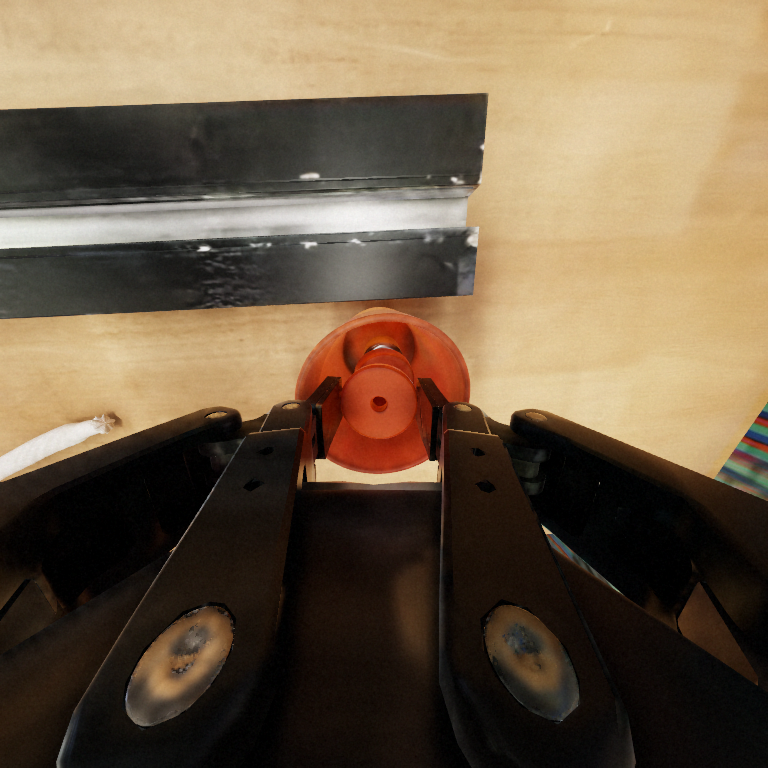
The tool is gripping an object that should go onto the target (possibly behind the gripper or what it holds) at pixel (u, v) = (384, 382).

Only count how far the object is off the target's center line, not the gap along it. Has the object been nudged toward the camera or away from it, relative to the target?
Toward it
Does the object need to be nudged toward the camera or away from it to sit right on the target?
Away from it
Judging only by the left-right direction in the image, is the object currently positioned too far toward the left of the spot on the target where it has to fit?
Yes
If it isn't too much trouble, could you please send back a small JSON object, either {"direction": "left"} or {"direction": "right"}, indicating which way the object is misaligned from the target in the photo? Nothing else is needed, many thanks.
{"direction": "left"}
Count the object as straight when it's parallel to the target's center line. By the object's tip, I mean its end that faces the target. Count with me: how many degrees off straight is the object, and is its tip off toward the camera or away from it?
7.5 degrees, away from the camera.
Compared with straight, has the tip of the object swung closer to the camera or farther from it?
farther
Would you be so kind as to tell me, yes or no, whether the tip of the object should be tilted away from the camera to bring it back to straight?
No
